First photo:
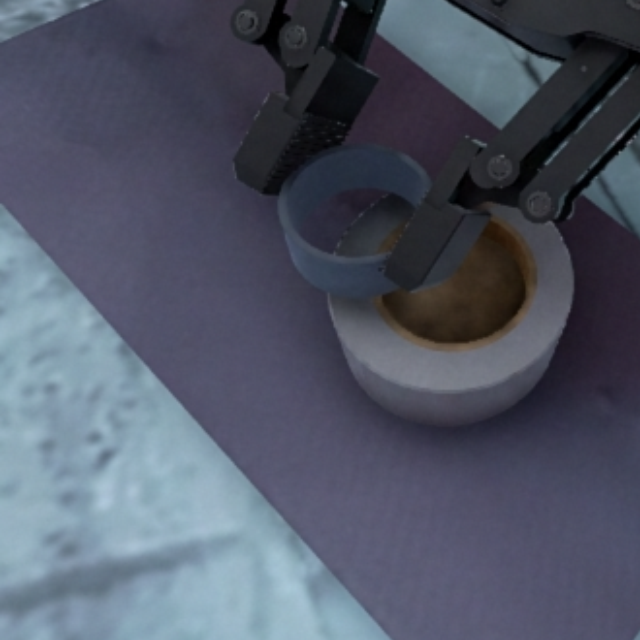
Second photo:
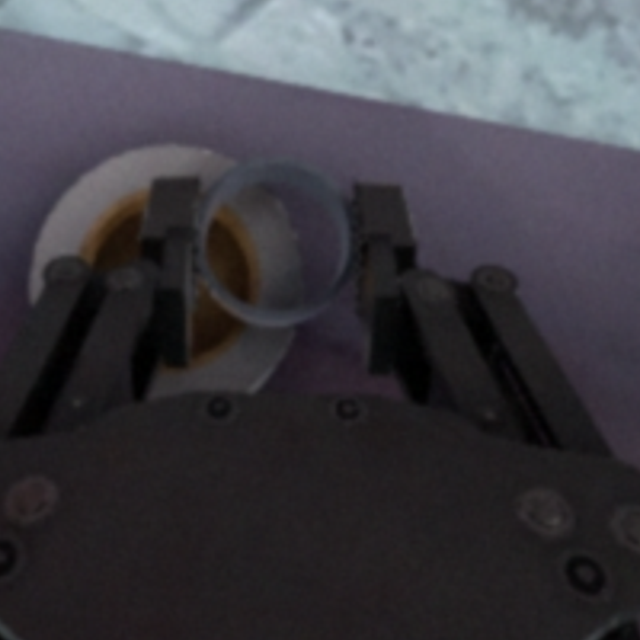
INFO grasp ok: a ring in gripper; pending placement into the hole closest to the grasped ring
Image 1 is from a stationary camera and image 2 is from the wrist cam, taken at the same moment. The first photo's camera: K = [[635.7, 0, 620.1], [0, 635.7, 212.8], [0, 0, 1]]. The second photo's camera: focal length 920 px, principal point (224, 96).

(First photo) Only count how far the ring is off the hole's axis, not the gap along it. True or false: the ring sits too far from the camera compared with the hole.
True
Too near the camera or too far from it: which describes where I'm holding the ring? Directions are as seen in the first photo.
Too far from it.
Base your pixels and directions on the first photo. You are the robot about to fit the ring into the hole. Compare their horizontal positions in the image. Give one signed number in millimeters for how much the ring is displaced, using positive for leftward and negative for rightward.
+18.6 mm
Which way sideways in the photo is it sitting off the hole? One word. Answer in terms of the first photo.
left
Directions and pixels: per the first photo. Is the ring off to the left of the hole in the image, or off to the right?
It's off to the left.
